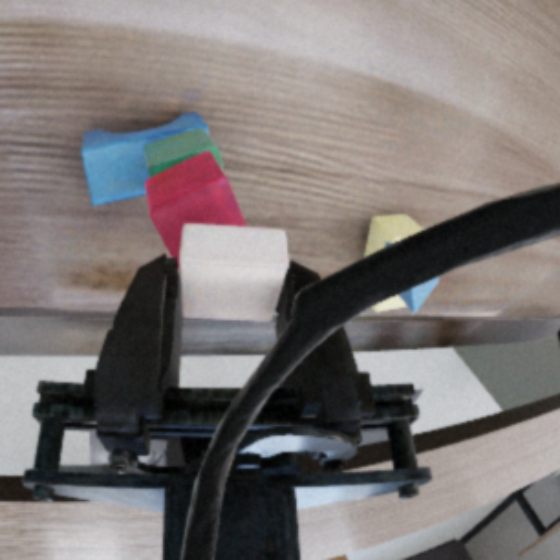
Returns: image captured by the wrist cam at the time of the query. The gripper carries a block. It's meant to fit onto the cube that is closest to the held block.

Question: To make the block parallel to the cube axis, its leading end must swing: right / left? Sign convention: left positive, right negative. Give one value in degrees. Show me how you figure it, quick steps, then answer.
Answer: Leading end at (230, 256)
10 mm back along its center line: (230, 281)
If it were straight, that would be at (239, 273)
The difference has a component of 10.9 px left
At about 3.31 px/mm, that's 10.9 / 3.31 = 3.3 mm
Its back end leans asin(3.3 / 10) = 19° that way, so its leading end points right
Answer: 19
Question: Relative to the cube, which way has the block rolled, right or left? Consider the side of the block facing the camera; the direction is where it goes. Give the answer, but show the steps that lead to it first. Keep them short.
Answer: Across its leading end, its midline runs from (183, 253) to (278, 258)
Matched to the cube, that would run from (186, 265) to (277, 246)
So it's rolled about 23° right
Answer: right
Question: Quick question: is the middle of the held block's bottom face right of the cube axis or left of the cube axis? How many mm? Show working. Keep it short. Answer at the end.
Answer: Leading end at (230, 256), cube at (203, 229)
Gap along the axis ≈ 20.4 mm
Pushed straight on, it lands at (216, 226)
Its miss has a component of 13.2 px right
Scale that way ≈ 2.81 px/mm
Offset = 13.2 / 2.81 = 4.7 mm
Answer: 4.7 mm right
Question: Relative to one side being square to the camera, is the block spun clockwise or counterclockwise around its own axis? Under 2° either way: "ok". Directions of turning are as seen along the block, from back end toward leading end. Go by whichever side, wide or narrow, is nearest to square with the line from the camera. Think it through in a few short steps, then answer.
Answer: Across its leading end, its midline runs from (183, 253) to (278, 258)
Square to the camera, that would run from (183, 255) to (278, 256)
So it's rolled about 4° clockwise
Answer: clockwise
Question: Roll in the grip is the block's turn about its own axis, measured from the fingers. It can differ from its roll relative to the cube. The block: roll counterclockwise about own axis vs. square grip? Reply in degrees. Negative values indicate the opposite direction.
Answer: -1
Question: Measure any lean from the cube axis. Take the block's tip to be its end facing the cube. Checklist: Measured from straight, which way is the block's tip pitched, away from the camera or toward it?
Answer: The tip is pitched 12° toward the camera.
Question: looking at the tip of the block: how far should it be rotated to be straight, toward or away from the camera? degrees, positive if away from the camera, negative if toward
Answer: +12°
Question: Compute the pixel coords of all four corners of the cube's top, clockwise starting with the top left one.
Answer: (147, 213), (226, 175), (254, 244), (183, 277)
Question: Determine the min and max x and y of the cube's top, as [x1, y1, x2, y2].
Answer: [147, 175, 254, 277]
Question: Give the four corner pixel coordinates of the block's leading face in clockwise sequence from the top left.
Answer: (182, 221), (285, 227), (271, 285), (183, 281)
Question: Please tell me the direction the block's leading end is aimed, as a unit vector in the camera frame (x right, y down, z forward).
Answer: [0.00, -0.80, 0.60]
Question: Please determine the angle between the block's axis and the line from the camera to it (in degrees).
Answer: 50
